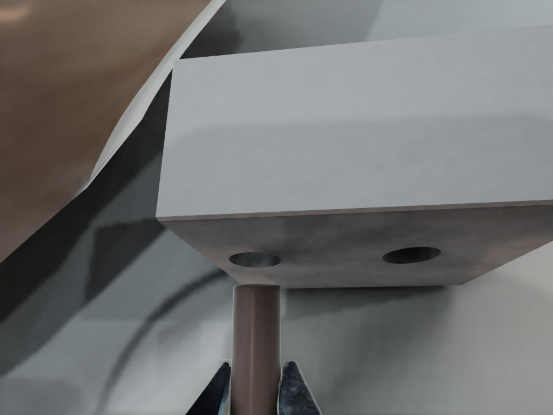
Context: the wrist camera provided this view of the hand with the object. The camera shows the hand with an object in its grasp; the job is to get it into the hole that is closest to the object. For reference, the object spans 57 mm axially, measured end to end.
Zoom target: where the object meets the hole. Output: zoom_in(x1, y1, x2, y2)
zoom_in(130, 165, 380, 415)
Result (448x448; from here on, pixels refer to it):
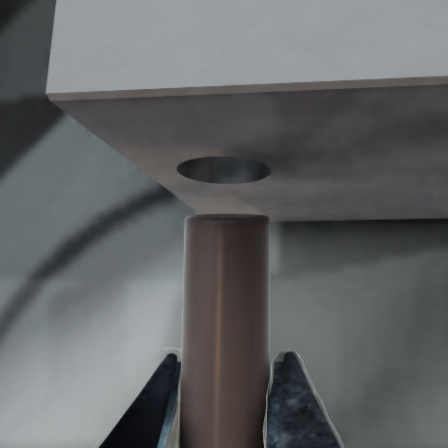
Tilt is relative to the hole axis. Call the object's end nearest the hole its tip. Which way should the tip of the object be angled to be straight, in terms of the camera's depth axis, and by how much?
Away from the camera, 11°
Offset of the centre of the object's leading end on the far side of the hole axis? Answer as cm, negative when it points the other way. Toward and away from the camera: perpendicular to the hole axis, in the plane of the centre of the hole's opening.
-0.2
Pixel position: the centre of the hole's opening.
(224, 171)
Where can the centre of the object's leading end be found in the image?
(227, 215)
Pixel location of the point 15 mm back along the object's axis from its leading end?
(226, 326)
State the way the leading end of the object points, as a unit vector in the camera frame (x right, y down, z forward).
[0.00, -0.99, 0.16]
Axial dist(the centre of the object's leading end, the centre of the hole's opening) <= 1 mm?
no
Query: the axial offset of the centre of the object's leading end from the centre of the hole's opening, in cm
0.7
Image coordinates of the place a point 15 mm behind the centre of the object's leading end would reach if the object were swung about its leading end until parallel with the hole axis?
(226, 328)
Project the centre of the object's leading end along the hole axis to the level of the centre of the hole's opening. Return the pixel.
(228, 168)
